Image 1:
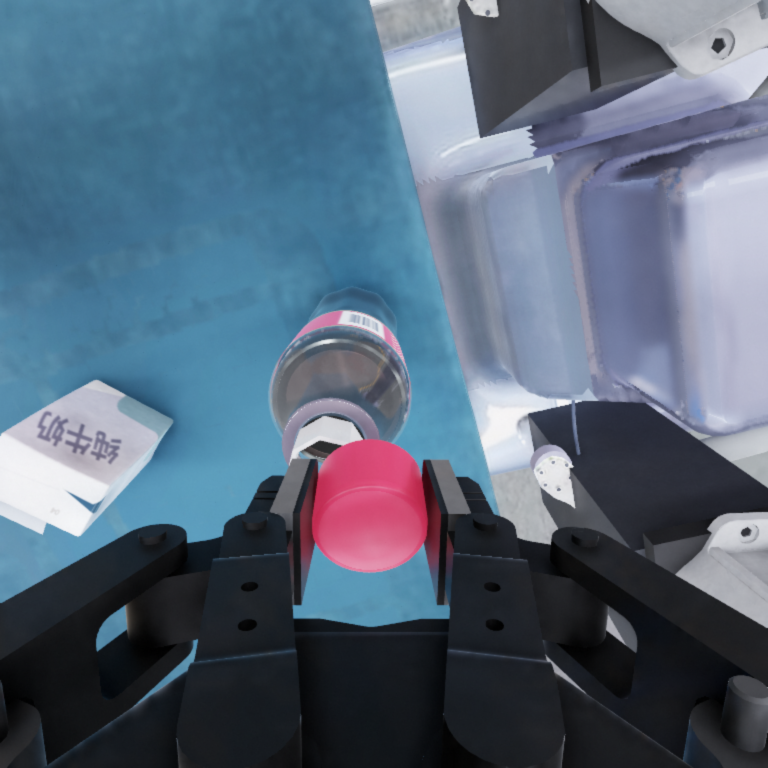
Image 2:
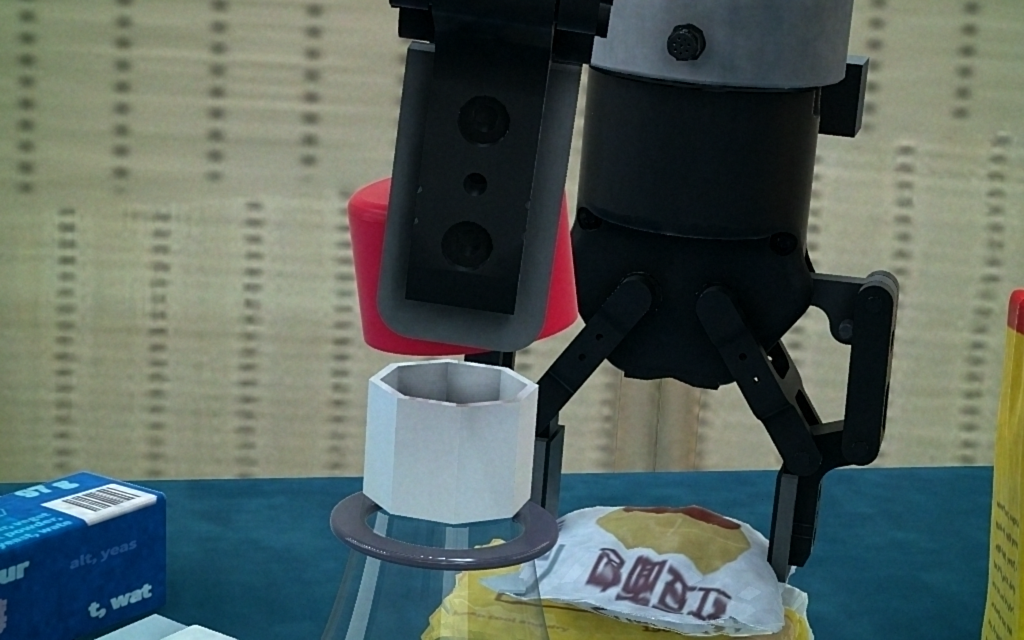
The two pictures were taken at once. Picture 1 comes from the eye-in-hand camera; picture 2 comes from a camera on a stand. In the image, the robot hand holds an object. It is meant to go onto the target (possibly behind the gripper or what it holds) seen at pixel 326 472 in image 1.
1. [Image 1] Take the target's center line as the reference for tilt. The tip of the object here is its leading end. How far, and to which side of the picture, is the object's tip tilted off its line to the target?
2° to the left
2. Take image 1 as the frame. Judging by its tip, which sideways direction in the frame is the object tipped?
Left
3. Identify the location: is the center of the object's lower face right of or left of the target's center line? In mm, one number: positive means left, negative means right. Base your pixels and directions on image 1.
-13.3
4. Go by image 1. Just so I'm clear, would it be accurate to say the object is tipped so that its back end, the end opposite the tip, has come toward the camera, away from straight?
No
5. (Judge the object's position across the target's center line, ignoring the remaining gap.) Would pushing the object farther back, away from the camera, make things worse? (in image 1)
No
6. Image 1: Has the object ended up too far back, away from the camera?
No
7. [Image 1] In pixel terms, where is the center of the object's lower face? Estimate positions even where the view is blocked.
[369, 483]
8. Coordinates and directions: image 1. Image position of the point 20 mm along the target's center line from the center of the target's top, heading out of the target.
[319, 504]
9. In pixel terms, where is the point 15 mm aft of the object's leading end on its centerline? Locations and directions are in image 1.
[369, 518]
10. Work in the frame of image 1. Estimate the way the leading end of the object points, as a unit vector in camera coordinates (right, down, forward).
[-0.03, -0.45, 0.89]
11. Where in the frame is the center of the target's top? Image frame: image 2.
[453, 382]
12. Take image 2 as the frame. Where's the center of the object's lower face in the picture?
[470, 324]
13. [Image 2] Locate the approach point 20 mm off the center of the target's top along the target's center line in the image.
[462, 249]
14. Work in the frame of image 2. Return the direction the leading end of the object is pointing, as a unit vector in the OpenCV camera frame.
[0.11, 0.96, 0.25]
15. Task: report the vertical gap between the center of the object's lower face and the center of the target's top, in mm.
12.5
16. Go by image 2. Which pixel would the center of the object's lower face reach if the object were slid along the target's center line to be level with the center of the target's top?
[465, 410]
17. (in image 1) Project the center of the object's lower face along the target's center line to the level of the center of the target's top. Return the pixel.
[370, 465]
